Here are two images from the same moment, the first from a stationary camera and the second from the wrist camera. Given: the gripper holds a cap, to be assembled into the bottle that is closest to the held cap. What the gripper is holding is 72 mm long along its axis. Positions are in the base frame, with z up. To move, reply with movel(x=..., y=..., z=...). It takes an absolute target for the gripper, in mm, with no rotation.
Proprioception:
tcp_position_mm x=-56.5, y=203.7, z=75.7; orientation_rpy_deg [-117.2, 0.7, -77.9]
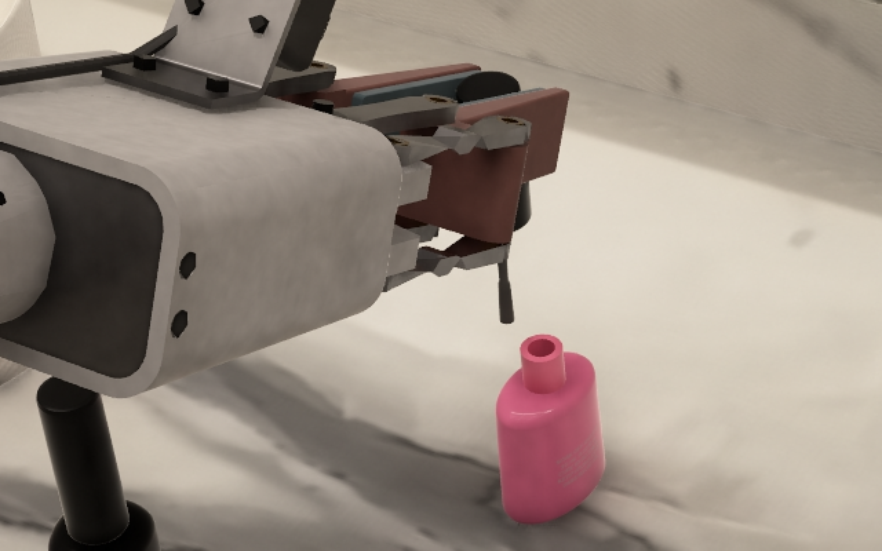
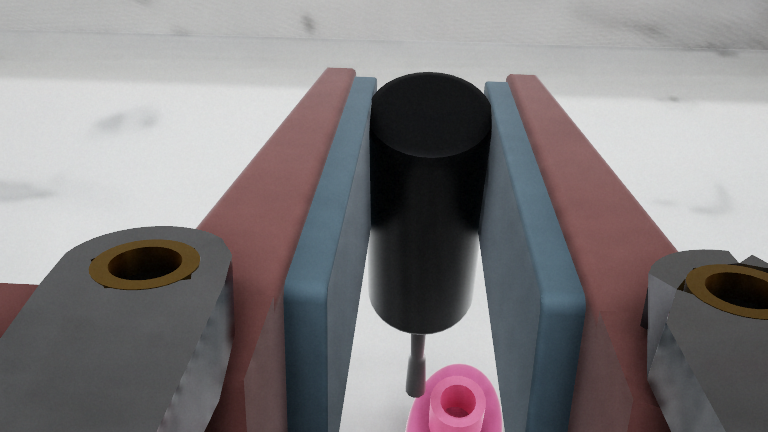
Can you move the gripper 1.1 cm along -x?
movel(x=-67.5, y=203.7, z=75.7)
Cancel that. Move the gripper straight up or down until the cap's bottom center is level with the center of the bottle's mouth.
movel(x=-56.5, y=203.7, z=68.0)
